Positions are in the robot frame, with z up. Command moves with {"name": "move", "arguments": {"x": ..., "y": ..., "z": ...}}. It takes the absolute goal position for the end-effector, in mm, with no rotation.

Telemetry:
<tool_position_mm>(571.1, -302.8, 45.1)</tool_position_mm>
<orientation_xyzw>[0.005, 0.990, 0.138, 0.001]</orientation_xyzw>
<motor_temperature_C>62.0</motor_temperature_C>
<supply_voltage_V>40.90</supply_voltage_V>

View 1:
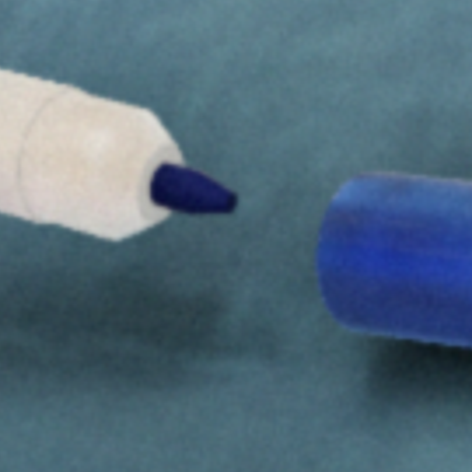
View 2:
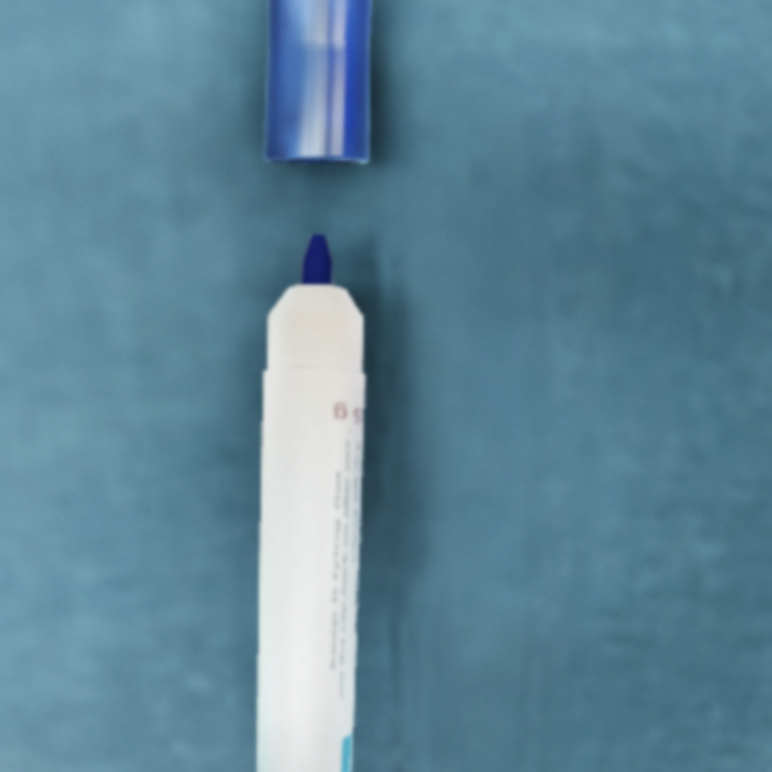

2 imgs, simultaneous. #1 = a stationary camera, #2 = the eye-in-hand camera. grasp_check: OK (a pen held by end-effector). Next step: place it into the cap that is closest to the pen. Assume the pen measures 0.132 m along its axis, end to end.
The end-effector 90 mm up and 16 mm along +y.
{"name": "move", "arguments": {"x": 571.1, "y": -286.8, "z": 135.1}}
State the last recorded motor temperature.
62.0 C
